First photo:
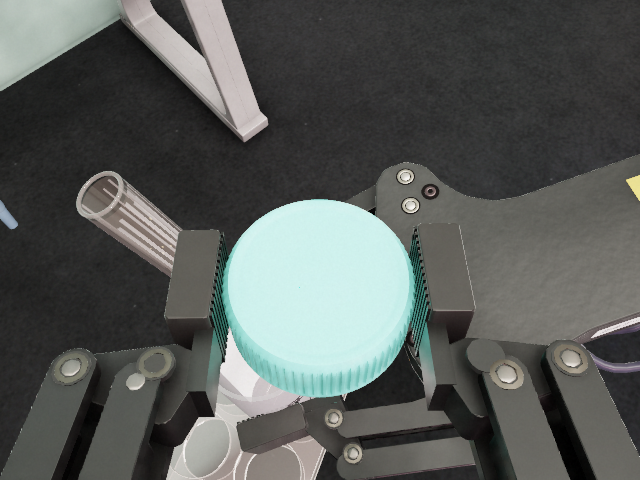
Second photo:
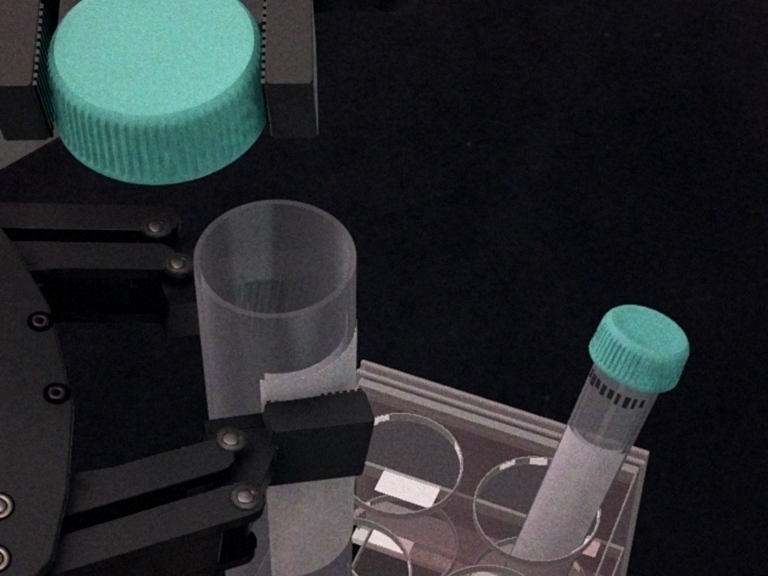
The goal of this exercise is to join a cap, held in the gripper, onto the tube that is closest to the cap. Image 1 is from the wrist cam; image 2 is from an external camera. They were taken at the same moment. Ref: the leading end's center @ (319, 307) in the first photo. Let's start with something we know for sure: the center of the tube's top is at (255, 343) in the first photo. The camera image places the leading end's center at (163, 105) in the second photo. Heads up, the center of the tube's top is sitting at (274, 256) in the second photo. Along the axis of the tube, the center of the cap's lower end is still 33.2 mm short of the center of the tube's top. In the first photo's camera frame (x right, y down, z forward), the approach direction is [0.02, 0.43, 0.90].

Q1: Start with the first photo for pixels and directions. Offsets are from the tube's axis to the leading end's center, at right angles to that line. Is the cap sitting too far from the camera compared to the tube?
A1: No
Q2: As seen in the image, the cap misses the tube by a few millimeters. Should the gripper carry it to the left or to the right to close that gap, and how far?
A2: To the left, 15 mm
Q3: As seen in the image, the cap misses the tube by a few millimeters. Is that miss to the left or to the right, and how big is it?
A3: To the right, 15 mm
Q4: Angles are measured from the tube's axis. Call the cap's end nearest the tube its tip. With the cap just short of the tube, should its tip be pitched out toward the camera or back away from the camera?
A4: Back away from the camera
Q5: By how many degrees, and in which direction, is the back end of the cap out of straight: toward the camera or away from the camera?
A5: 3°, away from the camera
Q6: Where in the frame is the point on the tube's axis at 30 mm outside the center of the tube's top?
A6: (236, 303)
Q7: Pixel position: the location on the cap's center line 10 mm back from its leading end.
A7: (318, 285)
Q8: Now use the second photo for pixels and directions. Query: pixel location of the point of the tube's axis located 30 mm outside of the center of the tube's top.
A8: (267, 129)
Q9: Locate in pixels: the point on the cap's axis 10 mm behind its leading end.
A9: (156, 60)
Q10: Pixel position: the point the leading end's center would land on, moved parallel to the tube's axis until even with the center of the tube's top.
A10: (179, 248)
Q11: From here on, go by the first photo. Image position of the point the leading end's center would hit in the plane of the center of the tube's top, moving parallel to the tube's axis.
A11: (322, 350)
